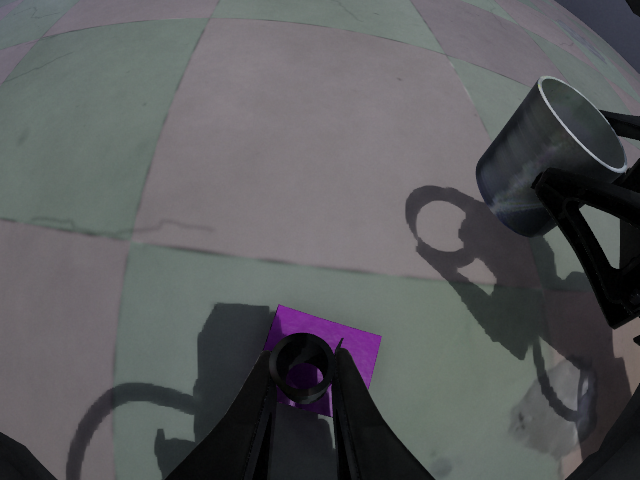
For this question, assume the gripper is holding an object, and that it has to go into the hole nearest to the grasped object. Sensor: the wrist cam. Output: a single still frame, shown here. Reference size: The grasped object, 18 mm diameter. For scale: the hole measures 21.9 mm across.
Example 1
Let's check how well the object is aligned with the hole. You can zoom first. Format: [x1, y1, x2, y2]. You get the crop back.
[250, 330, 370, 450]
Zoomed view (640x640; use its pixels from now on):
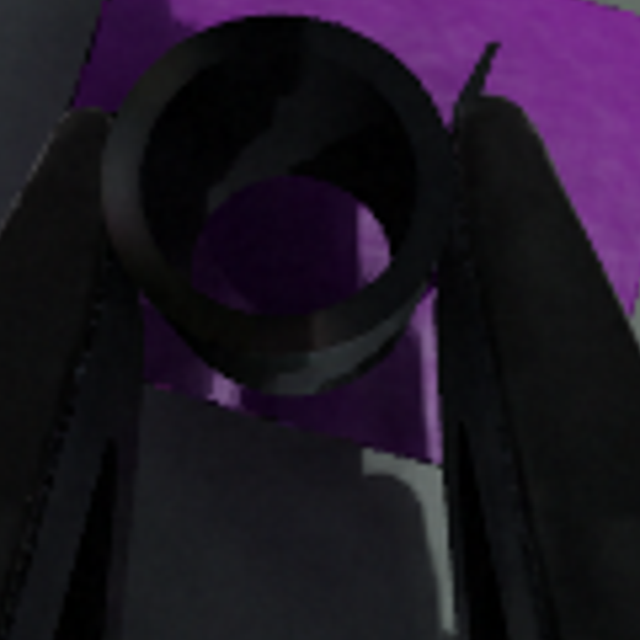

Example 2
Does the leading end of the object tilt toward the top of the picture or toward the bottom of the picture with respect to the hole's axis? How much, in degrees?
Down, 7°

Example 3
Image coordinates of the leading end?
(291, 271)

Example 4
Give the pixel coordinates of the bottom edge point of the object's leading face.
(290, 396)

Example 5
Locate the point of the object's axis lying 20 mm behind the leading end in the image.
(285, 228)

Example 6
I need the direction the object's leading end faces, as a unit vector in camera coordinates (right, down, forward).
[-0.03, 0.54, 0.84]

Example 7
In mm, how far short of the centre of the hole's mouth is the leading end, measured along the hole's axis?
Unclear when looking along the axis: probably 12 to 27 mm. A look from the side would help.

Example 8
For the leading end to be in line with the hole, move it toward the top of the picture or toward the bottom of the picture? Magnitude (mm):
Up, 6 mm

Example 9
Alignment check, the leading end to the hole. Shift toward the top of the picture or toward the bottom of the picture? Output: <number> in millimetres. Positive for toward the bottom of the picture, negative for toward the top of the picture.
-6

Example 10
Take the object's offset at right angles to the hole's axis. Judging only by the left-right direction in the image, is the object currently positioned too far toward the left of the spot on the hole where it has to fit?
Yes

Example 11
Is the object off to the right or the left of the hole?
It's off to the left.

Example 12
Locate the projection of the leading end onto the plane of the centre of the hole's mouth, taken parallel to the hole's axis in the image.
(272, 272)

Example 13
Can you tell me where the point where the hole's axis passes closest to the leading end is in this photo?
(364, 189)

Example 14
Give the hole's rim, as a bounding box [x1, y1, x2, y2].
[200, 69, 469, 332]

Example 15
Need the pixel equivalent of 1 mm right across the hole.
12.3

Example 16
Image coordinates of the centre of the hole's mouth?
(336, 200)
